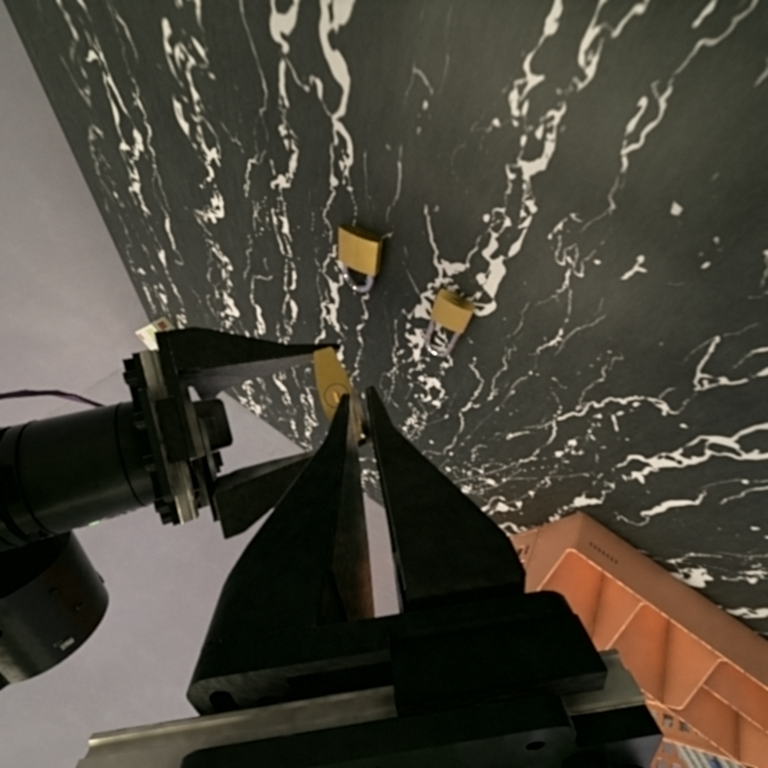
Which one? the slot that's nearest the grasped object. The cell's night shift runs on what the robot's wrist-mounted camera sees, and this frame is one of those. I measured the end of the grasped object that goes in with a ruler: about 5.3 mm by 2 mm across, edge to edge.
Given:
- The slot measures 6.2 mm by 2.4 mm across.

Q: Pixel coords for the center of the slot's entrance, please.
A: (336, 395)

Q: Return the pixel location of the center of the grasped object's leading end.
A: (367, 422)

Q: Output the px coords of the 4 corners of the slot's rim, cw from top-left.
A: (332, 390), (337, 388), (341, 401), (336, 402)

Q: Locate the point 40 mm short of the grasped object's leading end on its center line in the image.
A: (360, 415)

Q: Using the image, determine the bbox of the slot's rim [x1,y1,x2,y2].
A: [332, 388, 341, 402]

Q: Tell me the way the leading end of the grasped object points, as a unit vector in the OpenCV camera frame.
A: [0.01, 0.16, 0.99]

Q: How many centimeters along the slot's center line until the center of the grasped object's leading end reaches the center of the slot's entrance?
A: Hard to tell from nearly end-on: about 1.20 to 3.00 cm. A look from the side would settle it.

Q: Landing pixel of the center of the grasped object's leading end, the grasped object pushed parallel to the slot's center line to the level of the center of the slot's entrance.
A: (367, 421)

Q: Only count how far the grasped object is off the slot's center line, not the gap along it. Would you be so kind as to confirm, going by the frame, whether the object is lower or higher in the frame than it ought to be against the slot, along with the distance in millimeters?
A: Lower, 12.4 mm

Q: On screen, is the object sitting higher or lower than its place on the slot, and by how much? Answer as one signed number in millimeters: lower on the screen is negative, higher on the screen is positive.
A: -12.4 mm

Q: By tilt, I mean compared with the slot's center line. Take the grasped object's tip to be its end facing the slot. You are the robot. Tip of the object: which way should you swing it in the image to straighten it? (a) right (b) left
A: b

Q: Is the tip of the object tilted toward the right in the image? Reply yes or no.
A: yes

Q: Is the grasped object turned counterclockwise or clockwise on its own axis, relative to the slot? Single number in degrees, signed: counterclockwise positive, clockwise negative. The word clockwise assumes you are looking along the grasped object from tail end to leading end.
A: 2

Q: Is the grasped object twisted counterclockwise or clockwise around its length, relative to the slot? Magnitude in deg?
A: Counterclockwise, 2°

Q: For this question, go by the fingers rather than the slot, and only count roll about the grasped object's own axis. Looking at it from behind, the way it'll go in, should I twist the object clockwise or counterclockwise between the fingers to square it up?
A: clockwise

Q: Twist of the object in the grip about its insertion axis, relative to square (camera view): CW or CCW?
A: CCW

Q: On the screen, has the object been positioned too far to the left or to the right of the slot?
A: It has been positioned too far to the right.

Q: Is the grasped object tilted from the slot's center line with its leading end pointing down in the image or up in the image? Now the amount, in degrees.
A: Down, 4°

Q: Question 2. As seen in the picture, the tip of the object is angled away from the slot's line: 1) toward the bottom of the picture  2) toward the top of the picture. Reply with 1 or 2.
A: 1
